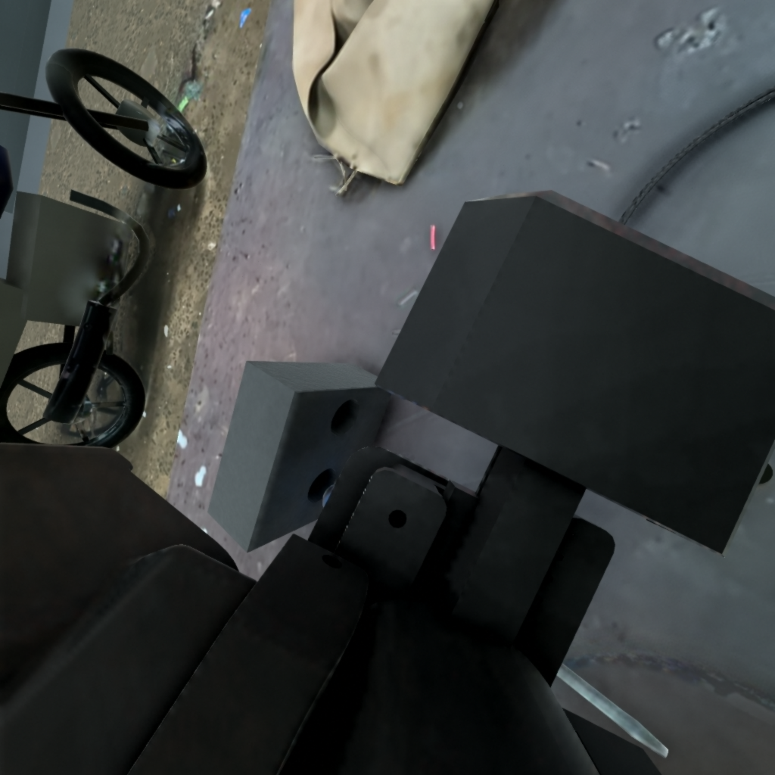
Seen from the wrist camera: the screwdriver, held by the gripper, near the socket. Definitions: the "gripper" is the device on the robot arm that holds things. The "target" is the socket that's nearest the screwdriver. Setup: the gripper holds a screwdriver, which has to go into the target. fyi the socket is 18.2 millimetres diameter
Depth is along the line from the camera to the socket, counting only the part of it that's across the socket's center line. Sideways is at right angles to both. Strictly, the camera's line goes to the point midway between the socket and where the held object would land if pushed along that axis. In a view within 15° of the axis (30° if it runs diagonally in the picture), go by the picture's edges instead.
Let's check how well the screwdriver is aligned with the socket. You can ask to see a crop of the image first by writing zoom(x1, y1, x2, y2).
zoom(270, 440, 370, 540)
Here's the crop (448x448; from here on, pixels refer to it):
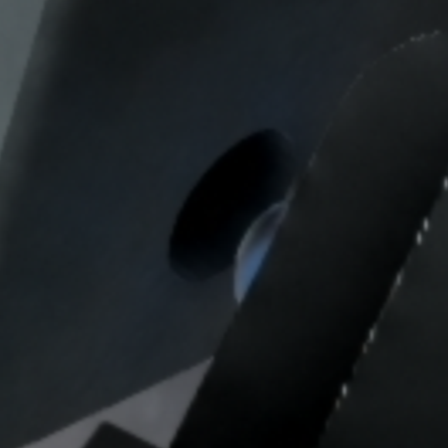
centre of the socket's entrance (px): [234, 205]
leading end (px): [265, 236]
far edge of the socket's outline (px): [266, 230]
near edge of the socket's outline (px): [199, 178]
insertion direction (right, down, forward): [-0.78, -0.41, 0.47]
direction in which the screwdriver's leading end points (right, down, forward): [-0.75, -0.39, 0.53]
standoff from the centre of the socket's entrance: 5.2 mm
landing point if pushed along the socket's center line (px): [231, 209]
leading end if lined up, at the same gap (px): [268, 232]

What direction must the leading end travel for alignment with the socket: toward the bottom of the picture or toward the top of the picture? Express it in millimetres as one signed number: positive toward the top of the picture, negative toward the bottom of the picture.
0.5

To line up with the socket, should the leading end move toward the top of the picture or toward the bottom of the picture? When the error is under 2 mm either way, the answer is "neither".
neither

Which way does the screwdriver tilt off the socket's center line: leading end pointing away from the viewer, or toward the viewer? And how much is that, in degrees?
4 degrees away
